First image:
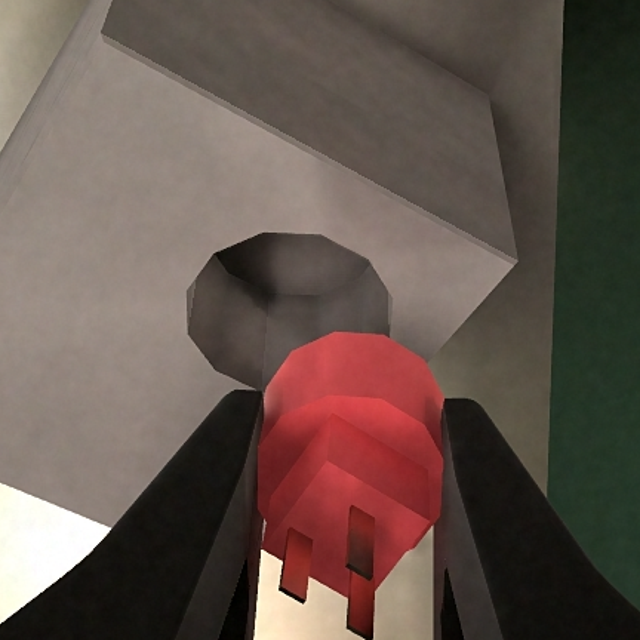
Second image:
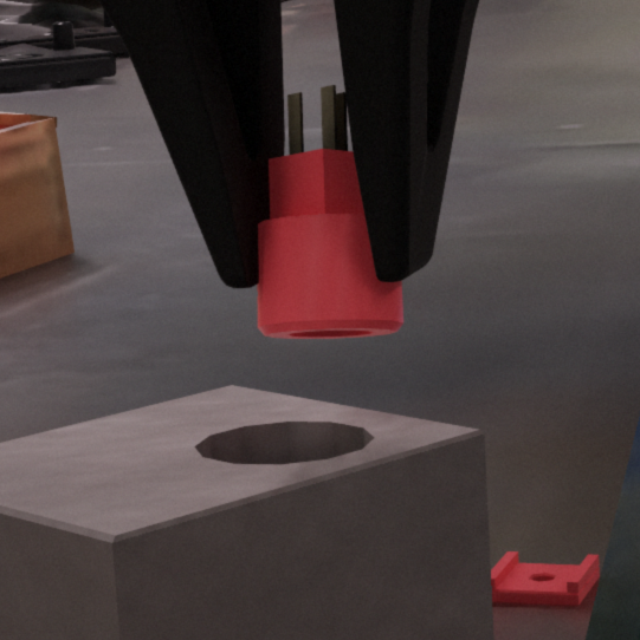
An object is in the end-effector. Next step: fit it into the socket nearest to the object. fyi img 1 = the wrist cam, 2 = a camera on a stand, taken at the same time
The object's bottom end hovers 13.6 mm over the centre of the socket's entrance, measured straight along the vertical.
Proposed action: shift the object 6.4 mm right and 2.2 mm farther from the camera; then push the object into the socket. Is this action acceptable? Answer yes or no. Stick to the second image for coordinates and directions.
No. That move goes the wrong way. Swing the object's rear end 15° closer to the camera, pivoting on its leading end. Shift the object 6.4 mm left and 2.2 mm farther from the camera. Then slide it straight in.
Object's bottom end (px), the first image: (354, 409)
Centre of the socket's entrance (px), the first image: (289, 316)
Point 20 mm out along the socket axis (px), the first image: (280, 454)
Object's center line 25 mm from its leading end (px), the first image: (343, 560)
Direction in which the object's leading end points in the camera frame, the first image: [0.02, -0.33, 0.95]
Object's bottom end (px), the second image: (330, 333)
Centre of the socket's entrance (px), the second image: (284, 442)
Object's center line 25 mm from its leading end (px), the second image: (324, 128)
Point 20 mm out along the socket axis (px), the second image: (274, 281)
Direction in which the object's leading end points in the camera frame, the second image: [0.03, 1.00, -0.08]
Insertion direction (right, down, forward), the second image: [0.06, 0.98, 0.19]
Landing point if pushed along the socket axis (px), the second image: (337, 443)
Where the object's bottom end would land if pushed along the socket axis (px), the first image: (354, 319)
